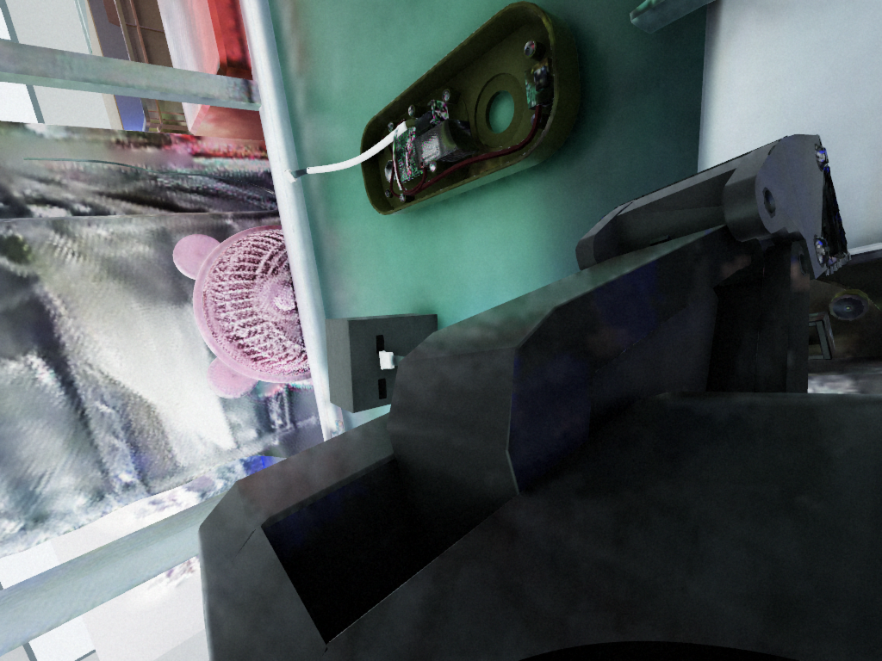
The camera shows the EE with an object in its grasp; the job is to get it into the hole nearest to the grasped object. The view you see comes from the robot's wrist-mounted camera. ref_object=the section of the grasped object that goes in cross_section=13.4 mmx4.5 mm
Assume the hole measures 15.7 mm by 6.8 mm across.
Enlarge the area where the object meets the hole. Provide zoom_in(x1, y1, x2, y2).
zoom_in(330, 310, 430, 410)
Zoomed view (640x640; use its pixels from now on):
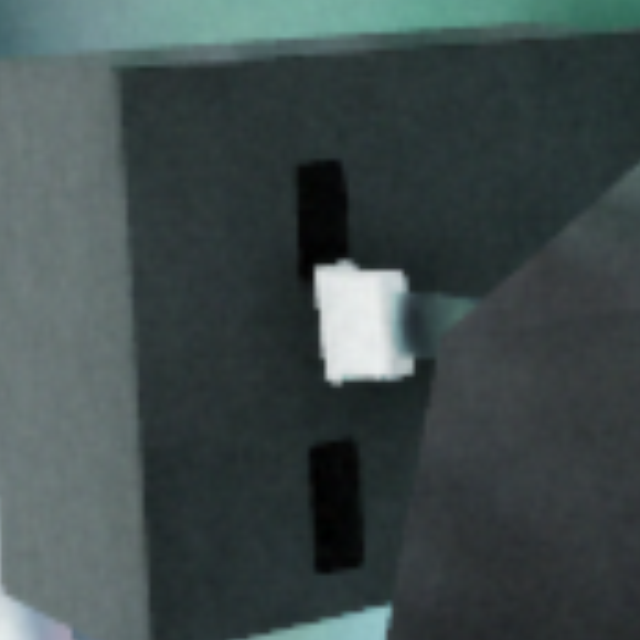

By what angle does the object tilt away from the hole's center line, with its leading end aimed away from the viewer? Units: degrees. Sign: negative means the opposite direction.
+3

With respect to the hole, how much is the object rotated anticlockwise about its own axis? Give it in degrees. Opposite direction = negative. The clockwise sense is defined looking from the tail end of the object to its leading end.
+1

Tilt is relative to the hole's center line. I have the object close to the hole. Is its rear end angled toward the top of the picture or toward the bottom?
Top

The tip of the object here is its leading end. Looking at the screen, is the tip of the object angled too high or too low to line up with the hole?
Too low

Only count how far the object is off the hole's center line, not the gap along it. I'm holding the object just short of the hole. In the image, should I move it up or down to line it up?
up

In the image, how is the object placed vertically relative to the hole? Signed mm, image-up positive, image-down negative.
-10.6 mm
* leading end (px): (332, 323)
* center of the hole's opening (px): (323, 228)
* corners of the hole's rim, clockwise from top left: (294, 164), (345, 158), (351, 290), (301, 298)
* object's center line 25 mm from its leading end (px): (448, 307)
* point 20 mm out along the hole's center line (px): (414, 242)
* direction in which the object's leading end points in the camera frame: [-0.62, 0.13, 0.78]
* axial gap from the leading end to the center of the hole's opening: 7.3 mm
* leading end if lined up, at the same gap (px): (355, 233)
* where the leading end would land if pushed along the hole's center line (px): (300, 316)
